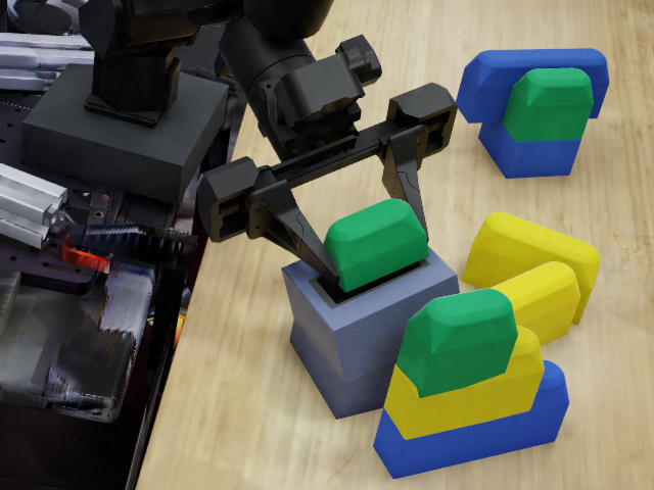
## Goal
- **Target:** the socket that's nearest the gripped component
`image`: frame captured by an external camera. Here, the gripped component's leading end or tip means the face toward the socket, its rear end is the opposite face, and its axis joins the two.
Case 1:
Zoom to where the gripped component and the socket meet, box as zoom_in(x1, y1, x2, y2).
zoom_in(290, 200, 520, 430)
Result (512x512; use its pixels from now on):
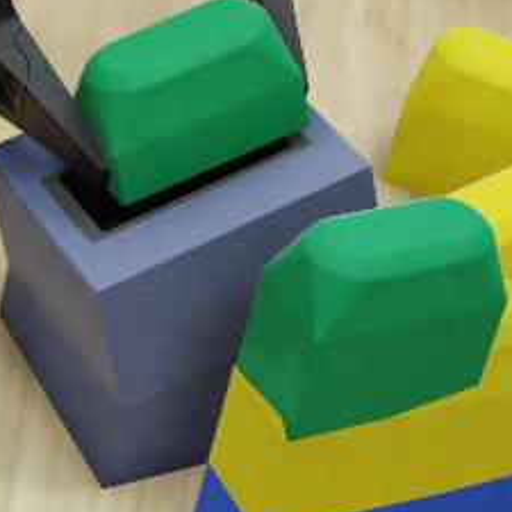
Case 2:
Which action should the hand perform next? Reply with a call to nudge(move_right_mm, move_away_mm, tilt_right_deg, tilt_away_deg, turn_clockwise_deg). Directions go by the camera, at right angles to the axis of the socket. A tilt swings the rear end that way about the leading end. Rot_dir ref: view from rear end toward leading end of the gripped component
nudge(-7.3, -3.8, 0, -1, -1)
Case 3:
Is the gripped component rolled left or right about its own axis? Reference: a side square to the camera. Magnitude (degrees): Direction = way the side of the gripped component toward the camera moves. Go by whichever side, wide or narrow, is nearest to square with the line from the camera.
20° right
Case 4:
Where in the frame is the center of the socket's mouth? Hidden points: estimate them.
(174, 161)
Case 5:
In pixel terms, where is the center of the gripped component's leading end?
(194, 140)
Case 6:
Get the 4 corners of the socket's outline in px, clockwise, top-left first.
(56, 177), (242, 93), (293, 145), (103, 232)
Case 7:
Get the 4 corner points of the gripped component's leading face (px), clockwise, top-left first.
(78, 155), (263, 75), (312, 124), (123, 207)
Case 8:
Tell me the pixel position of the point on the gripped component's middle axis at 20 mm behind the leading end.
(184, 87)
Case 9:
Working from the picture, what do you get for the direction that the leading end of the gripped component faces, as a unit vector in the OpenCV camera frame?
[0.18, 0.80, 0.58]
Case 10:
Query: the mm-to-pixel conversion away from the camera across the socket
2.0
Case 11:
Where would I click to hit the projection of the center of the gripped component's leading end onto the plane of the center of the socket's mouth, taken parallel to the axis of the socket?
(196, 149)
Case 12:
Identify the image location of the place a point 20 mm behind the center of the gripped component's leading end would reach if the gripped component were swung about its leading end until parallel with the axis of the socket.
(184, 88)
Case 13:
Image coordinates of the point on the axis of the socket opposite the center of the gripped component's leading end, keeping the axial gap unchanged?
(172, 152)
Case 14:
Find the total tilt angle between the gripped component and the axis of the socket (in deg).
1
